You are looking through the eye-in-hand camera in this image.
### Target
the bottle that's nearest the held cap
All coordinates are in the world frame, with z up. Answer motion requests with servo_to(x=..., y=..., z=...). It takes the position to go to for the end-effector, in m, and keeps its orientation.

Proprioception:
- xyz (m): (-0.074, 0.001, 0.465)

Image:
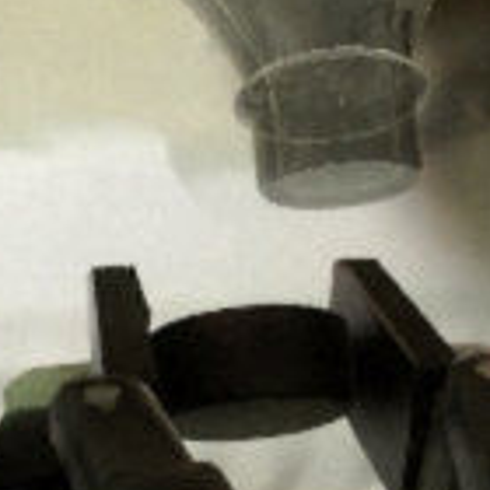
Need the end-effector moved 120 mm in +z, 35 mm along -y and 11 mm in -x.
servo_to(x=-0.085, y=-0.034, z=0.585)
